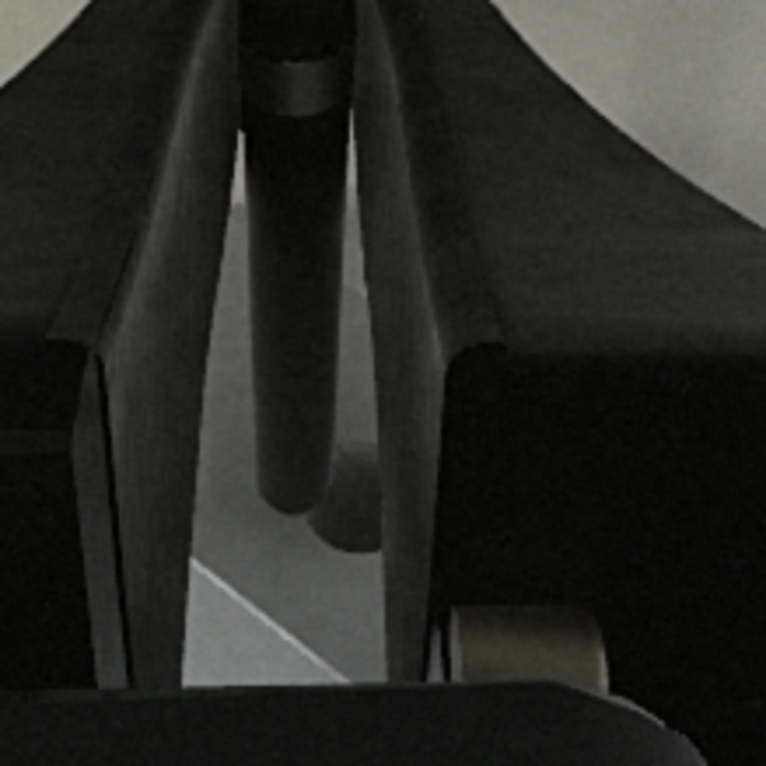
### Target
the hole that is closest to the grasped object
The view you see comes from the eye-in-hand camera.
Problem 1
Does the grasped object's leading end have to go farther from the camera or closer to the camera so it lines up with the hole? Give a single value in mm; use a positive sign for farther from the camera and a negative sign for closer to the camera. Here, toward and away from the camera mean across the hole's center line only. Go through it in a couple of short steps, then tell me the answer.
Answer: Leading end at (293, 498), hole at (359, 494)
Gap along the axis ≈ 1.9 mm
Pushed straight in, it lands at (293, 510)
Its miss has a component of 16.6 px closer to the camera
Scale that way ≈ 9.12 px/mm
Offset = 16.6 / 9.12 = 1.8 mm
Final answer: 1.8
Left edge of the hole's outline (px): (301, 494)
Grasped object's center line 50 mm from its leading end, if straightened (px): (294, 127)
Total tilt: 0°
